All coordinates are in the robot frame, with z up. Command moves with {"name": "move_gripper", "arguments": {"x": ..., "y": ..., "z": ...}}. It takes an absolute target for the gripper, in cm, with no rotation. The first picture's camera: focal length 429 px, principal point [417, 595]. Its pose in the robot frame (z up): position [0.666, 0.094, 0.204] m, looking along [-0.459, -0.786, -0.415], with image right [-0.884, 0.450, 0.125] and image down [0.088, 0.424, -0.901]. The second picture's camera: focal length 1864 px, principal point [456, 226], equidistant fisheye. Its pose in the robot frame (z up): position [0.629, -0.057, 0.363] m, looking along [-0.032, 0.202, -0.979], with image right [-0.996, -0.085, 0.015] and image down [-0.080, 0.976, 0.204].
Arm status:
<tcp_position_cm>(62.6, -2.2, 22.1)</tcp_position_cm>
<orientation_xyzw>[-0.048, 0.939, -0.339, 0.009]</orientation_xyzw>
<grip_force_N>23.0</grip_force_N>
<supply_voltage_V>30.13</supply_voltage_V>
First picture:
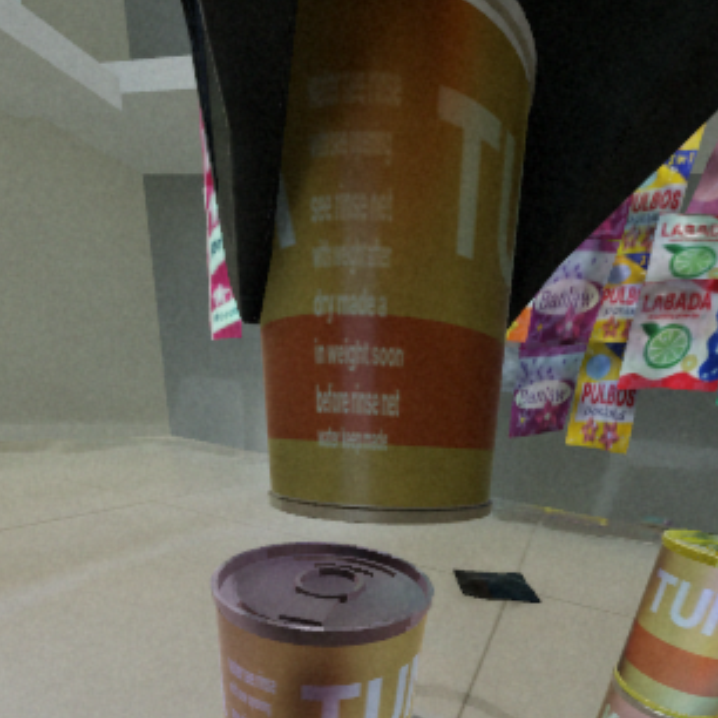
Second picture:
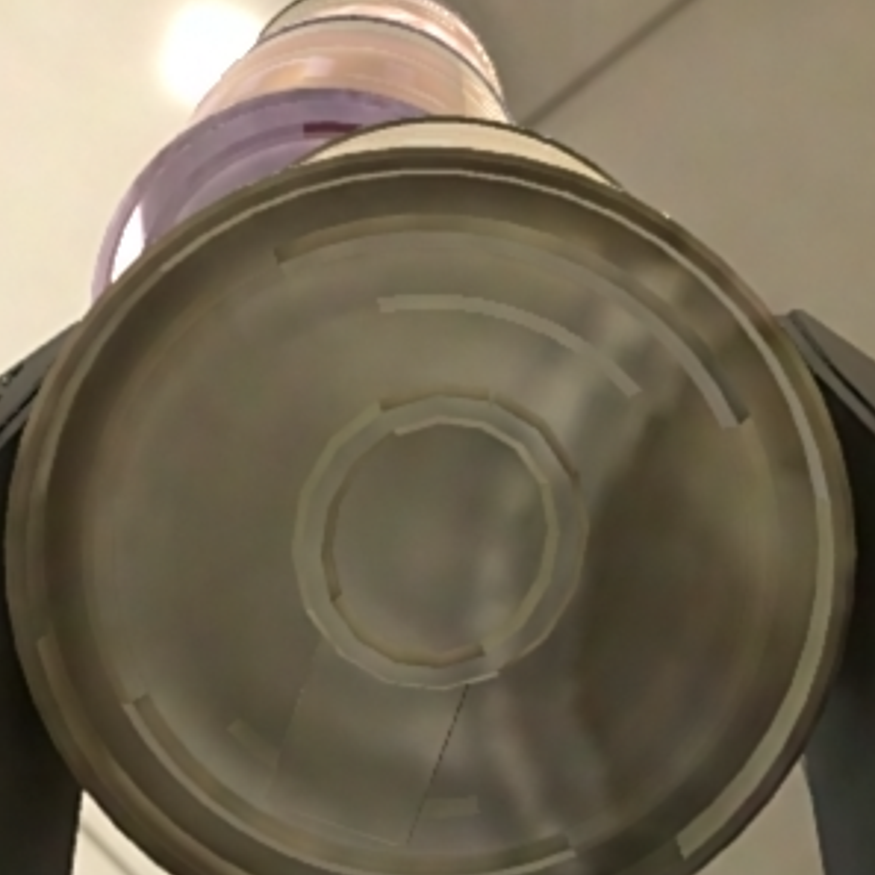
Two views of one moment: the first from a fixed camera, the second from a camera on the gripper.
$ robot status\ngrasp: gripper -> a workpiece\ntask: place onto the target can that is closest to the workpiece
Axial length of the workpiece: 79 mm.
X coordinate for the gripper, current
62.6 cm
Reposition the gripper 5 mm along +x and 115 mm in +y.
{"name": "move_gripper", "arguments": {"x": 63.1, "y": 9.3, "z": 22.1}}
